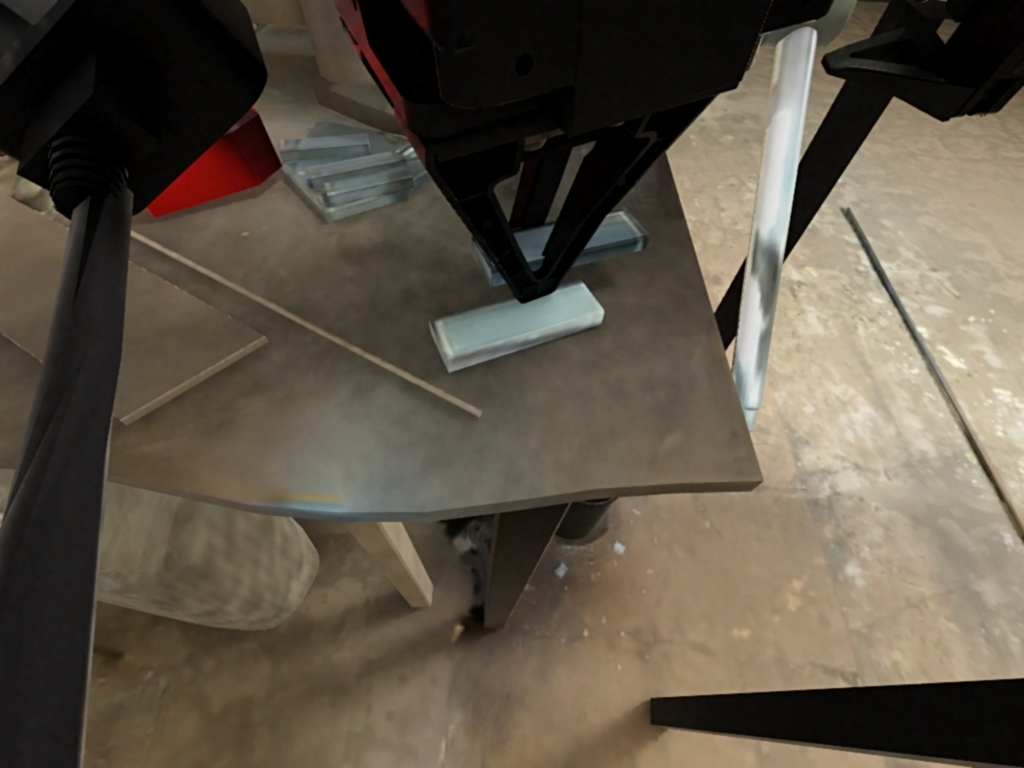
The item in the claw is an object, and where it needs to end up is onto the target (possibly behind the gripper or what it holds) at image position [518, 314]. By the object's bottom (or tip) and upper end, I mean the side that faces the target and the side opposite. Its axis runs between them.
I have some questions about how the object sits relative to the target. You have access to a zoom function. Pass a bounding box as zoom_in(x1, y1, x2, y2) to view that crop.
zoom_in(300, 40, 690, 430)
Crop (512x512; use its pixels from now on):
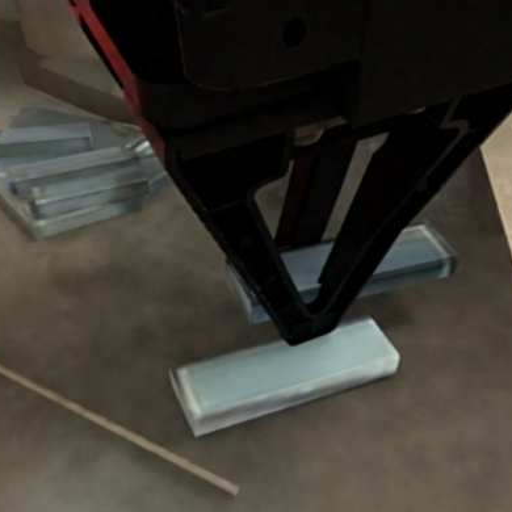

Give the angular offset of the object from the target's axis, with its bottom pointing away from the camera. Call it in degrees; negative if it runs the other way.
1

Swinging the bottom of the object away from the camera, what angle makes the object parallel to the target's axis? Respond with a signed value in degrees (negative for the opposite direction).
-1

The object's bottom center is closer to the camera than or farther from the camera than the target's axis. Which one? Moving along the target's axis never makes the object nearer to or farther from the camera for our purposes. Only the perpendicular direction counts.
farther

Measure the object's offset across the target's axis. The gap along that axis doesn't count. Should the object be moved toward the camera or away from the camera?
toward the camera

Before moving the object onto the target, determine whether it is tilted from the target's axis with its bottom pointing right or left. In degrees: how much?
4° left

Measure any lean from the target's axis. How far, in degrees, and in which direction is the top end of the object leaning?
4° to the right
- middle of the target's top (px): (286, 360)
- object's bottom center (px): (341, 276)
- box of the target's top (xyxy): [167, 310, 400, 420]
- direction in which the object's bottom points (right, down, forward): [-0.11, 0.56, 0.82]
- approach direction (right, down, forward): [-0.04, 0.58, 0.81]
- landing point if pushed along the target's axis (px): (337, 304)
